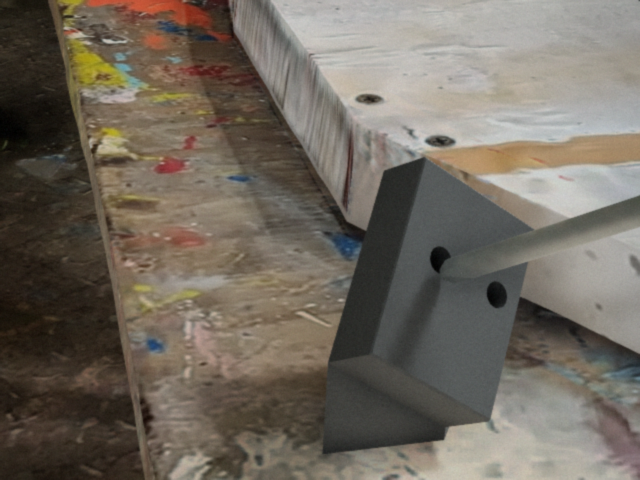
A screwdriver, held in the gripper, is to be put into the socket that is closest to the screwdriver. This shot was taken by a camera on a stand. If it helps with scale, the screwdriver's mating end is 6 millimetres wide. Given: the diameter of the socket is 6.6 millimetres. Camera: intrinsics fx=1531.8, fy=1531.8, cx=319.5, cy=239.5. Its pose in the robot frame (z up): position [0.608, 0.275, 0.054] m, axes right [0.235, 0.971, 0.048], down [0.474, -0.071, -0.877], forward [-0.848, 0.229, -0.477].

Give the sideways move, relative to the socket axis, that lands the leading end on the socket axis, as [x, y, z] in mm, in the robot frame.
[-2.7, 1.4, 2.4]
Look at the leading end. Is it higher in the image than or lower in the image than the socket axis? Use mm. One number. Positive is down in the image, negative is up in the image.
+3.2
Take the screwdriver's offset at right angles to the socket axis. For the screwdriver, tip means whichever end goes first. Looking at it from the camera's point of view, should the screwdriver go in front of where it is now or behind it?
behind
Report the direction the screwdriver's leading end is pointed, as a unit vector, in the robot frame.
[-0.72, -0.35, -0.60]
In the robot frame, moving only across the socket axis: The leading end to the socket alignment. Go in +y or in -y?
+y
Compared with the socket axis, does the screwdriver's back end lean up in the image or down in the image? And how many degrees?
2° up
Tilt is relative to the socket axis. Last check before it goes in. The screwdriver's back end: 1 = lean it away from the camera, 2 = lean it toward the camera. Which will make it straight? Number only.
1
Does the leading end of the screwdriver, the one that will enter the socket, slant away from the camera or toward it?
away
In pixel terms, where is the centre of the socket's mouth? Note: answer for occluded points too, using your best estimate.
[440, 260]
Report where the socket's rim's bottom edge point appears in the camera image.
[444, 274]
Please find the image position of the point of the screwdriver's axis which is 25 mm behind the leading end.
[511, 252]
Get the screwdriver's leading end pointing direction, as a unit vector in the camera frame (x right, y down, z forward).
[-0.54, 0.21, 0.82]
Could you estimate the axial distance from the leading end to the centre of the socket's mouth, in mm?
1.5
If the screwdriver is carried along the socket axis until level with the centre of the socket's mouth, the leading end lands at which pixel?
[437, 275]
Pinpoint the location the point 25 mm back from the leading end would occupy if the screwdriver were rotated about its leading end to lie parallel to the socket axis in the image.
[517, 255]
